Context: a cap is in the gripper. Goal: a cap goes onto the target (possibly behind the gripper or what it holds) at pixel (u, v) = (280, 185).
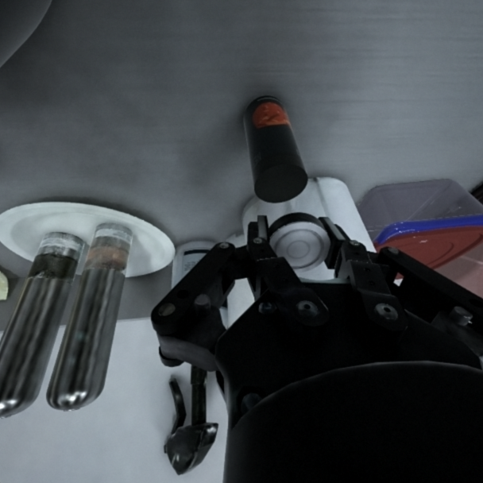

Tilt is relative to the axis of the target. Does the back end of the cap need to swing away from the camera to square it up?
Yes
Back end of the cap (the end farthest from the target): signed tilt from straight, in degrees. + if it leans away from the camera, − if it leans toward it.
-26°
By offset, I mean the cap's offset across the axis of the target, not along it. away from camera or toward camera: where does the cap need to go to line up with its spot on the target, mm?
toward camera, 9.1 mm
